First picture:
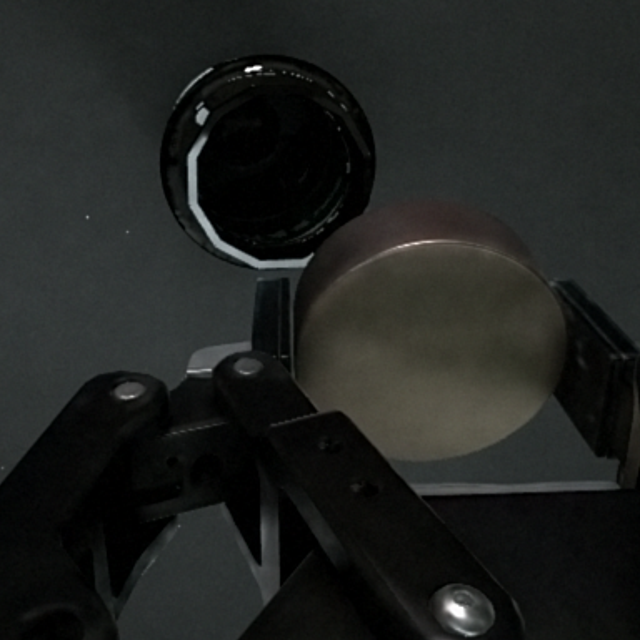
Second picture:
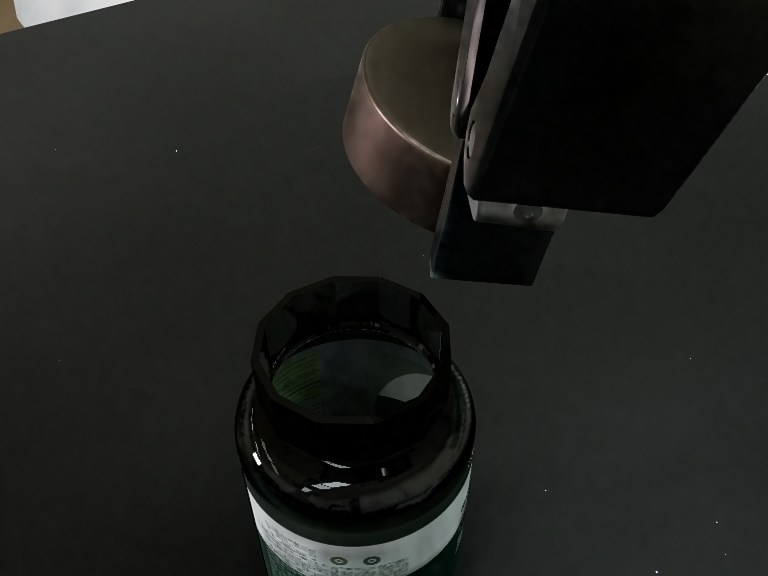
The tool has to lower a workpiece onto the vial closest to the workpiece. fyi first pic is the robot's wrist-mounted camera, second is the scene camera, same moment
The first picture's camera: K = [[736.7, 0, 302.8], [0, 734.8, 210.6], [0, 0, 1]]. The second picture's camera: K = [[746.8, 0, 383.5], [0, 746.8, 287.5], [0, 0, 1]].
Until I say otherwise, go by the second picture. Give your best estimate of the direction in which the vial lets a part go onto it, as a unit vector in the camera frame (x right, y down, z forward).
[0.00, 0.72, 0.69]
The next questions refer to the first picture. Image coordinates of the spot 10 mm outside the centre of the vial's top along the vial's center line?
[286, 185]
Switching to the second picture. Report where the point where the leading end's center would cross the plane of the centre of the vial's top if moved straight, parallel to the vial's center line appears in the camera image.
[448, 271]
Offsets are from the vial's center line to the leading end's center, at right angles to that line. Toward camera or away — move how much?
26 mm toward the camera.
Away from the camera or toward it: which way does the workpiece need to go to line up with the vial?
toward
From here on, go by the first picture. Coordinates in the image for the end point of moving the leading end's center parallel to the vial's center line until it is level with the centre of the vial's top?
[377, 266]
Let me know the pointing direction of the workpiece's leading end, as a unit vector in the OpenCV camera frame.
[-0.02, -0.46, 0.89]
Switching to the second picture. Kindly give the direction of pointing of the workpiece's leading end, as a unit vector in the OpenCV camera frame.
[-0.27, 0.61, 0.75]
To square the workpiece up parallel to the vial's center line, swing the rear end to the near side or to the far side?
Far side
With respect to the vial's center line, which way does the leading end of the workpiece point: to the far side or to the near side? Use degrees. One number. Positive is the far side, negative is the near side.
7
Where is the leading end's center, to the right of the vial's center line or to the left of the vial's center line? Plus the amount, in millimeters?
Right, 24 mm
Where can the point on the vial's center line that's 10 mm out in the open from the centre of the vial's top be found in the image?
[350, 313]
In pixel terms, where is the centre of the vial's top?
[351, 342]
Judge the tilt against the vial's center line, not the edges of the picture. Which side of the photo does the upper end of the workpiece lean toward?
The right.
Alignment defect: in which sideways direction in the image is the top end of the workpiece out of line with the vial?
Right
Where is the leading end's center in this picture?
[457, 155]
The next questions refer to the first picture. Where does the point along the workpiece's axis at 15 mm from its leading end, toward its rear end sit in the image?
[428, 352]
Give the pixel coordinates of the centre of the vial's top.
[281, 179]
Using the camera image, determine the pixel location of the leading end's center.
[416, 309]
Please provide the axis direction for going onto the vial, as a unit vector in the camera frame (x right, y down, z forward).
[-0.15, -0.19, 0.97]
